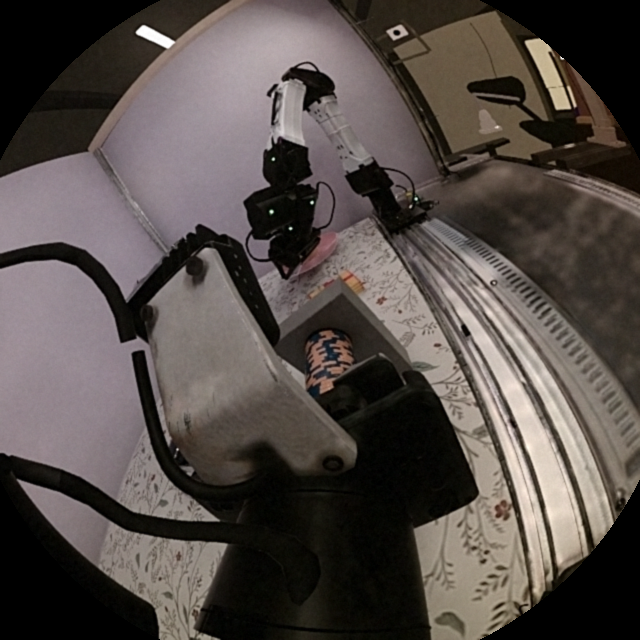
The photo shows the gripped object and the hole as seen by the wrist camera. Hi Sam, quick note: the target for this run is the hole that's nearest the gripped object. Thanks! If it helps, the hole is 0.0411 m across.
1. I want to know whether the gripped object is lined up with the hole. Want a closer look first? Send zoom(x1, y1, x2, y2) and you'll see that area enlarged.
zoom(280, 300, 390, 410)
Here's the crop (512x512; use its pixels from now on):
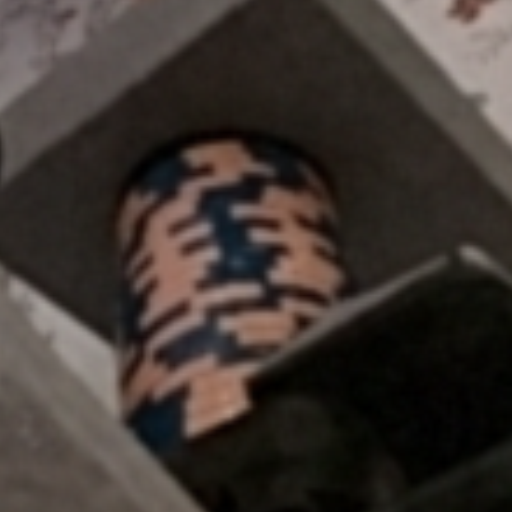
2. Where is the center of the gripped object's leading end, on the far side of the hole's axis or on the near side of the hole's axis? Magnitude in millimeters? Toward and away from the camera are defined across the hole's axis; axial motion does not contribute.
0 mm
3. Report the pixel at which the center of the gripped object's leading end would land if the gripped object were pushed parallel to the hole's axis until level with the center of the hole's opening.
(227, 217)
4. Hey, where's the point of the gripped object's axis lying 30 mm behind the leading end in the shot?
(244, 343)
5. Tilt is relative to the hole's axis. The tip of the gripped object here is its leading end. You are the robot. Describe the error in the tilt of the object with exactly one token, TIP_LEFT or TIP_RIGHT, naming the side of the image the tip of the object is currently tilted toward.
TIP_LEFT
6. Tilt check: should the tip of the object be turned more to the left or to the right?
right
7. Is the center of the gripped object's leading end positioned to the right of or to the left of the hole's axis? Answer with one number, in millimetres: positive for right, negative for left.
0
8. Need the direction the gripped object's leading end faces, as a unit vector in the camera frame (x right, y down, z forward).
[-0.06, -0.44, 0.90]
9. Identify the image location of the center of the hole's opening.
(227, 217)
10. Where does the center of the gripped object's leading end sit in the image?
(227, 239)
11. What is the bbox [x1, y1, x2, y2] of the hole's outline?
[115, 127, 339, 296]
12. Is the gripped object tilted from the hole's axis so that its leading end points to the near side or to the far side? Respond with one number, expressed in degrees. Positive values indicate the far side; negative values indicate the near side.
+9.0
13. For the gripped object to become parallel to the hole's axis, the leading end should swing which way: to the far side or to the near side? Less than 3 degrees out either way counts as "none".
near side
